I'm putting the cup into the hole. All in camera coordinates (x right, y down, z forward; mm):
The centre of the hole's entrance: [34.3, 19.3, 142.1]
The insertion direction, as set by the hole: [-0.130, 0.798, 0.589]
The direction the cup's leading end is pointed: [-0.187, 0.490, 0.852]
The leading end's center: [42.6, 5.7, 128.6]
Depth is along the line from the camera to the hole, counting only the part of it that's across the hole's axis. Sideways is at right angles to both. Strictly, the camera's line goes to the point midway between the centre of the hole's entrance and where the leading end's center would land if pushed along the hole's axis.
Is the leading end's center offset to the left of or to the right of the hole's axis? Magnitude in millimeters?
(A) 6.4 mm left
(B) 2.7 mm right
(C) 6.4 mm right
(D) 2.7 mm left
C
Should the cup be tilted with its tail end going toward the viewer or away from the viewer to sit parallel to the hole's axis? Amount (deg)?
Away, 19 degrees
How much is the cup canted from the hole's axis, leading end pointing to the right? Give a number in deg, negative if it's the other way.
-14
